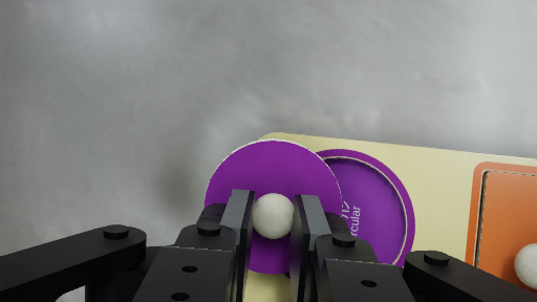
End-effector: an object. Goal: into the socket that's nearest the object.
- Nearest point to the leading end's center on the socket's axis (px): x=335, y=225
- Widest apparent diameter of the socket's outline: 134 px
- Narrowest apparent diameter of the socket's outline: 130 px
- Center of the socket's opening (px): x=337, y=223

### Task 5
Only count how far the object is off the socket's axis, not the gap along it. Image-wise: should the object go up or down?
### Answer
Down

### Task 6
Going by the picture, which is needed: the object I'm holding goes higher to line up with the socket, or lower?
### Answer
lower
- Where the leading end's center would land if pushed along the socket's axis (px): x=280, y=205
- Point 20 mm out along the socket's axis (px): x=333, y=226
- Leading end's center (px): x=273, y=205
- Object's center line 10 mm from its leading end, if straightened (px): x=266, y=206

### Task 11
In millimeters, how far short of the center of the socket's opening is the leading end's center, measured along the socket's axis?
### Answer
Can't tell exactly when looking along the axis: about 3 to 21 mm. A look from the side would help.

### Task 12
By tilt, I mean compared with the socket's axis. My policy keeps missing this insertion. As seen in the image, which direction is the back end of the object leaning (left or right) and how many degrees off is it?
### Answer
Right, 11 degrees

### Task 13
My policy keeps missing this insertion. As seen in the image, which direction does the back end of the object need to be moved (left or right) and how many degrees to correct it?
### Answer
Left, 11 degrees

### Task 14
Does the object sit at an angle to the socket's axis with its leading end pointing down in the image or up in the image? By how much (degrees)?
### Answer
Up, 15°

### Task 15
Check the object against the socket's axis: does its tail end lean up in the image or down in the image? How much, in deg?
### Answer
Down, 15°
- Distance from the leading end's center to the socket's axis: 20 mm
